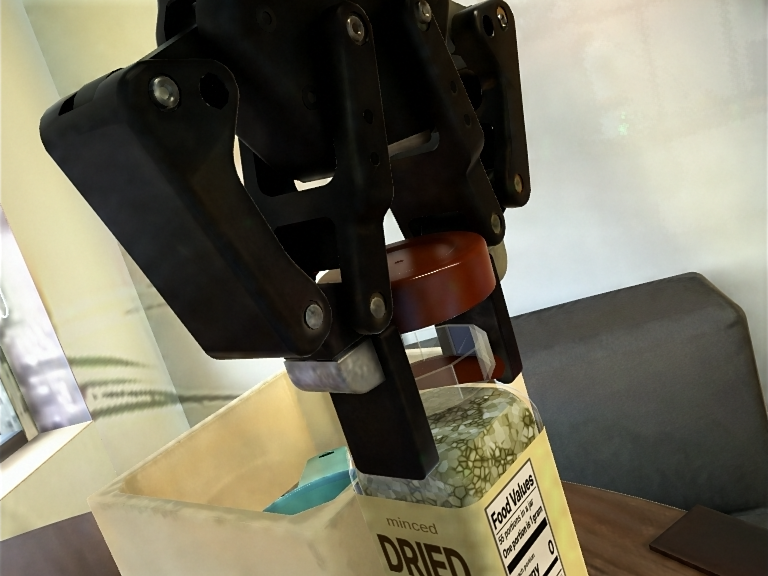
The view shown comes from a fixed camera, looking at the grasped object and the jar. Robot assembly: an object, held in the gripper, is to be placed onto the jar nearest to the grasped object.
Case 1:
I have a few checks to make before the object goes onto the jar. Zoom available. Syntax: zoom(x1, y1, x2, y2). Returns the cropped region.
zoom(270, 150, 580, 460)
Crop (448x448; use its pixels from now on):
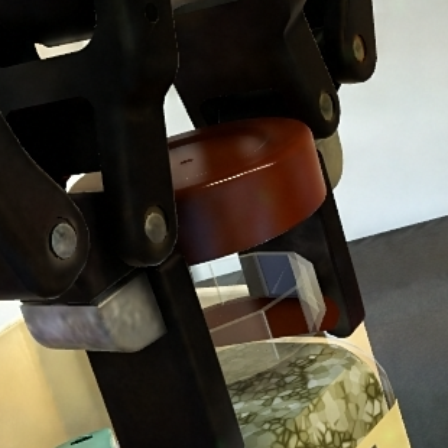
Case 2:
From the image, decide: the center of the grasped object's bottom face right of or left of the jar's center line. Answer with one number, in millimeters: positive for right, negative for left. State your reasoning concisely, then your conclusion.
Leading end at [203, 221], jar at [208, 294]
Gap along the axis ≈ 14.0 mm
Pushed straight on, it lands at [227, 293]
Its miss has a component of 17.9 px right
Scale that way ≈ 5.53 px/mm
Offset = 17.9 / 5.53 = 3.2 mm
So: 3.2
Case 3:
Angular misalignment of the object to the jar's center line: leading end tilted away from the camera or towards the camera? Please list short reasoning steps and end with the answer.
If it were straight, the object would be seen about 76° from end-on
It's seen about 73° from end-on
Its upper end leans 76 - 73 = 3° towards the camera, so its leading end points away from the camera
So: away
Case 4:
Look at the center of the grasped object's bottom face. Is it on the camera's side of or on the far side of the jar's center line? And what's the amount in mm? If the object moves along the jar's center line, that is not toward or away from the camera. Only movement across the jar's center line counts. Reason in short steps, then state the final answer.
Leading end at [203, 221], jar at [208, 294]
Gap along the axis ≈ 14.0 mm
Pushed straight on, it lands at [227, 293]
Its miss has a component of 5.3 px towards the camera
Scale that way ≈ 1.74 px/mm
Offset = 5.3 / 1.74 = 3.0 mm
So: camera's side, 3.0 mm
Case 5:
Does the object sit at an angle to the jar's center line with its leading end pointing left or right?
left
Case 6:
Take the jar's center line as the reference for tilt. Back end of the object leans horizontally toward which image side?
Right
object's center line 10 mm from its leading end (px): [187, 168]
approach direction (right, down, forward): [0.32, 0.92, 0.21]
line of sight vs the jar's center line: 72 deg
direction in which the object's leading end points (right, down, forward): [0.28, 0.92, 0.26]
